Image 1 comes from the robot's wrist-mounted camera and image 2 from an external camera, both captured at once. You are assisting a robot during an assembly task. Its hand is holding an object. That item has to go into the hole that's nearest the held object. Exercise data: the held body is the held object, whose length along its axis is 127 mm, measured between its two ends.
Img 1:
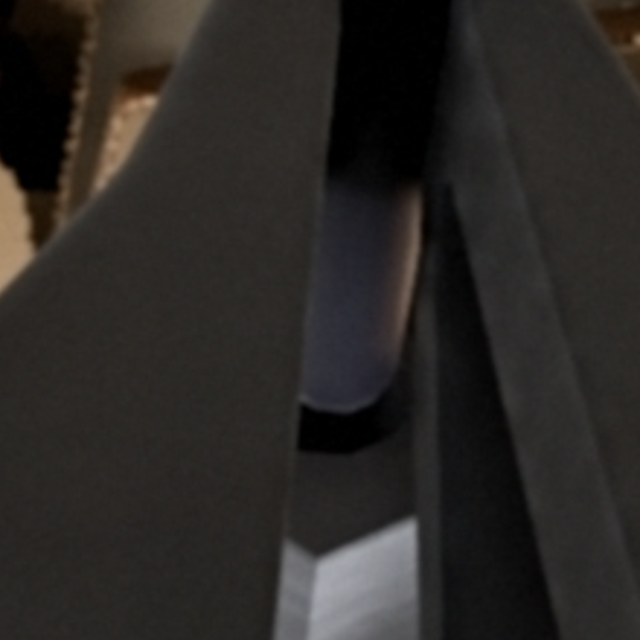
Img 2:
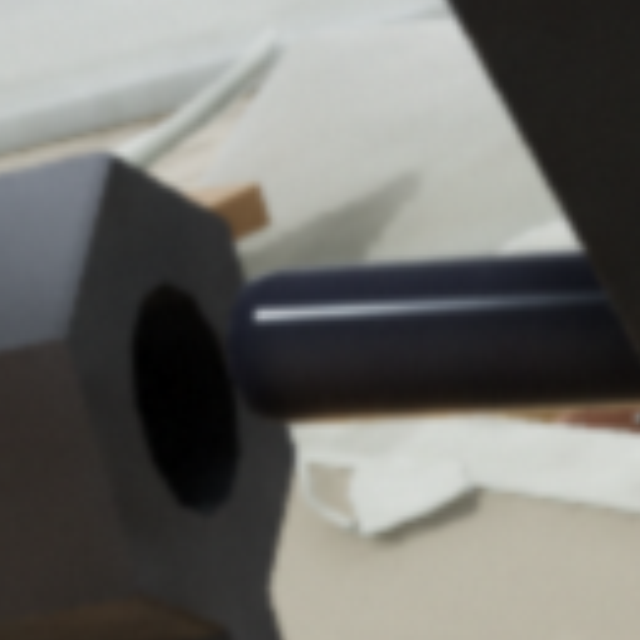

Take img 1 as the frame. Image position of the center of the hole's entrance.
(329, 370)
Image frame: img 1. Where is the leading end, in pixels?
(333, 371)
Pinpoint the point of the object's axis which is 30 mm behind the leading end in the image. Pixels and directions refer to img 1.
(380, 40)
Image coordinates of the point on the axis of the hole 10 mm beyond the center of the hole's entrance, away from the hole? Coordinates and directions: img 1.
(339, 294)
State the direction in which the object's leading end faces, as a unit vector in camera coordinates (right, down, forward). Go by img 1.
[-0.05, 0.60, 0.80]
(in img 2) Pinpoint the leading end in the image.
(243, 349)
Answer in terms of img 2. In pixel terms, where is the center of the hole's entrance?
(186, 399)
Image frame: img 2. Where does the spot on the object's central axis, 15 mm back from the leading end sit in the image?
(541, 332)
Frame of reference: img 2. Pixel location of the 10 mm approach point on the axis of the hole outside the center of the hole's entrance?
(375, 360)
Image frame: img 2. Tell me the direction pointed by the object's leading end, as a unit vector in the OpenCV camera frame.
[-0.91, 0.03, 0.41]
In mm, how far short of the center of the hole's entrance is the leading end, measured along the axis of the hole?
3.7 mm
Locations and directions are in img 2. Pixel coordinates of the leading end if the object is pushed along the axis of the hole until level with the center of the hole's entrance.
(174, 363)
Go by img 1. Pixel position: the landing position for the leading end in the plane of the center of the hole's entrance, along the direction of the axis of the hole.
(329, 398)
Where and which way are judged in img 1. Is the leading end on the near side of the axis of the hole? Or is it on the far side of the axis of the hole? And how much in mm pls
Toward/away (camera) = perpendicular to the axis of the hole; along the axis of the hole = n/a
Near side, 1.8 mm
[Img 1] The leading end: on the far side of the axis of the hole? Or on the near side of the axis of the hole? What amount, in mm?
Near side, 1.8 mm
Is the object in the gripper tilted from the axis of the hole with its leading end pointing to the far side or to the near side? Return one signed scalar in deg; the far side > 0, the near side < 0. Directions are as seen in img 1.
-8
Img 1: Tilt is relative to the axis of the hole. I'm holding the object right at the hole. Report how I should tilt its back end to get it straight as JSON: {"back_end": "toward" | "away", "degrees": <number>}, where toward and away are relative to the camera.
{"back_end": "toward", "degrees": 8}
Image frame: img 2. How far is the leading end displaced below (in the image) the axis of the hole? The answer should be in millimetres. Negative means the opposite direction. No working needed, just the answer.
-1.8
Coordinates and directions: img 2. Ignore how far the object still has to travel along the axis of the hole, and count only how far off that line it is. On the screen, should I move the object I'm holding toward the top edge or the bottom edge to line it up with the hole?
bottom
